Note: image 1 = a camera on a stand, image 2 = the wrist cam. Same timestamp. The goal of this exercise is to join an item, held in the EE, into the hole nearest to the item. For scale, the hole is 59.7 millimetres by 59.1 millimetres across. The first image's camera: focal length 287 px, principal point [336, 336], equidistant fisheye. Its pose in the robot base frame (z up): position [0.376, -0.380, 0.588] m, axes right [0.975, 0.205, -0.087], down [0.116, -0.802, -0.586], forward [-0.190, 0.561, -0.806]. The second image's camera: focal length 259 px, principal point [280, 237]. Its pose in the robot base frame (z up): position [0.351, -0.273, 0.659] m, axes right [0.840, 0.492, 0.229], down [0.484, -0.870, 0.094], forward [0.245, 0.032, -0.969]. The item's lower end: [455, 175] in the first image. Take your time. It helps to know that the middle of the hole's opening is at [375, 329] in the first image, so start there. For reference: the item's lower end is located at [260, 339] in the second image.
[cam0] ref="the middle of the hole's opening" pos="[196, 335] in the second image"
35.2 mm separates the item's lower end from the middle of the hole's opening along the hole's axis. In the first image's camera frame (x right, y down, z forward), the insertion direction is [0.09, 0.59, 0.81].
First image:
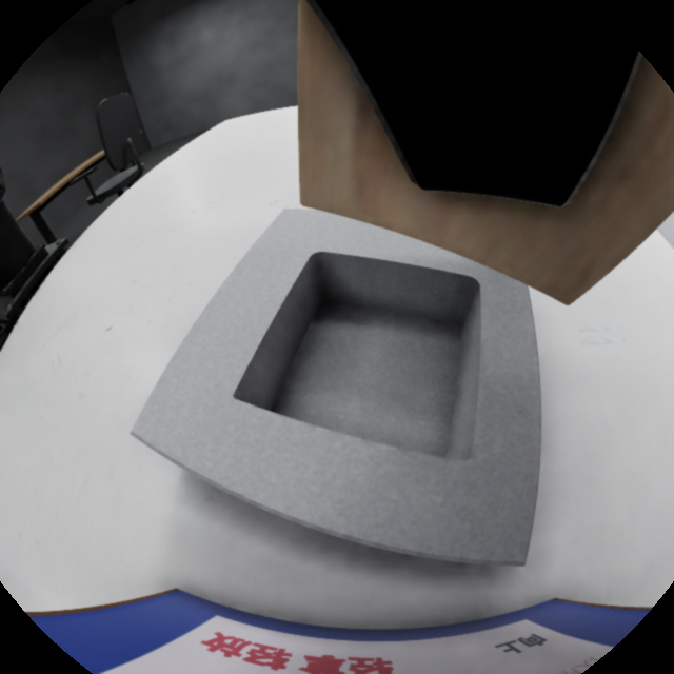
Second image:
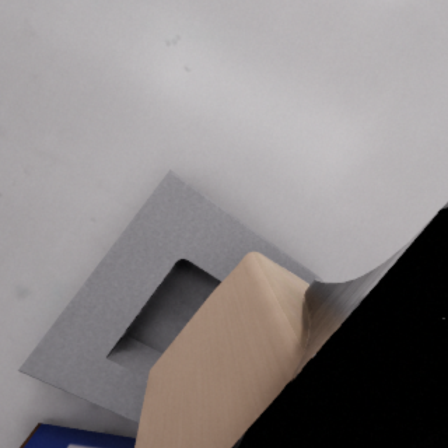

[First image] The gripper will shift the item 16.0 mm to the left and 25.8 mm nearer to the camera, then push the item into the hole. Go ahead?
Not yet. Tilt the item's back end 12° to the left and 10° further from the camera, pivoting on its leading end. Then make that move, and push it straight in.
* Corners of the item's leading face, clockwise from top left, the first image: [371, 109], [533, 169], [568, 308], [298, 207]
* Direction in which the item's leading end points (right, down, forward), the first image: [-0.07, 0.40, 0.91]
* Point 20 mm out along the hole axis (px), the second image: [192, 356]
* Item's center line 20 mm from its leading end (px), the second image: [274, 380]
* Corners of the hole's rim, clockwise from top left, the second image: [180, 255], [275, 316], [210, 409], [105, 358]
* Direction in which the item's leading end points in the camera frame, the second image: [-0.30, -0.34, 0.89]
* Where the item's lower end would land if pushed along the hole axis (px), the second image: [250, 307]
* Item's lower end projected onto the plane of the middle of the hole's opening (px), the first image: [437, 276]
